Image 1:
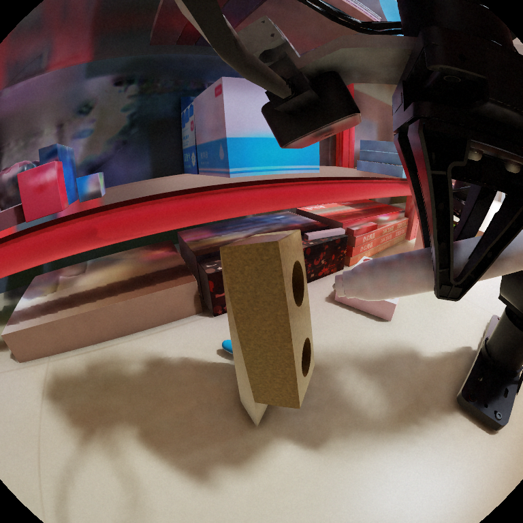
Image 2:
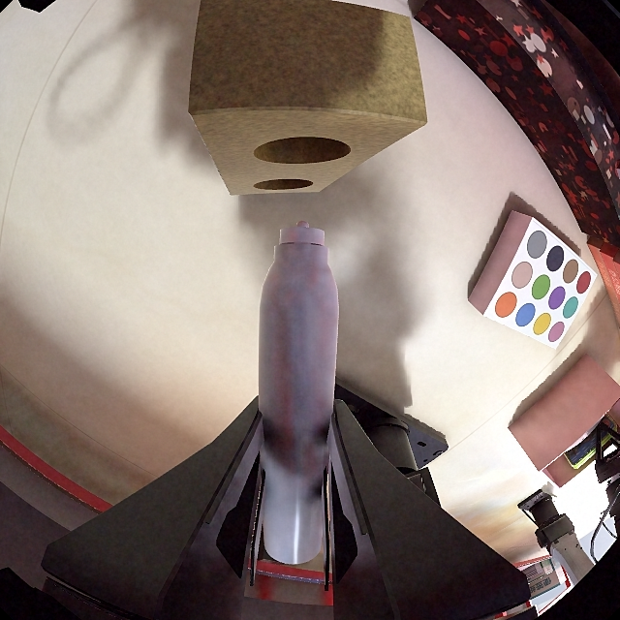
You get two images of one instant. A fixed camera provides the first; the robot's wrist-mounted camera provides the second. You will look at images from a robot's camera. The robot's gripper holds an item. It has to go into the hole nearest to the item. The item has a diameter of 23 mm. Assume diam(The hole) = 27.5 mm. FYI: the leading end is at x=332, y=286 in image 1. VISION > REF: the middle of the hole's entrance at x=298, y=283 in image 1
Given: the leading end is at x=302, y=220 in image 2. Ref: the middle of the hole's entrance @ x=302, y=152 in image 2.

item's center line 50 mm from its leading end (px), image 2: x=296, y=388
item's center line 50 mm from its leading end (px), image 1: x=419, y=271

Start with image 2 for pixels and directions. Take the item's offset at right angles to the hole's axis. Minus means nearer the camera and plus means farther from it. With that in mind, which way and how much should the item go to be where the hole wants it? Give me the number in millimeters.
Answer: -3.0 mm

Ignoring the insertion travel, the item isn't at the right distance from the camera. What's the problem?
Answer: It's too far from the camera.
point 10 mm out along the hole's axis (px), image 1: x=315, y=282

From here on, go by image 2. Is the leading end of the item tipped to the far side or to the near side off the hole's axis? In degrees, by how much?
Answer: far side, 9 deg

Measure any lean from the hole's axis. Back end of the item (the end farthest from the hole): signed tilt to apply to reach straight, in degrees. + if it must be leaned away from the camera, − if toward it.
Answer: 9°
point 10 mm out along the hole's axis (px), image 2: x=303, y=185
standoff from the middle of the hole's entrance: 19.8 mm
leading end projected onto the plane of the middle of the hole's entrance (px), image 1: x=299, y=288
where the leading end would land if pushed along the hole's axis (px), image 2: x=300, y=155
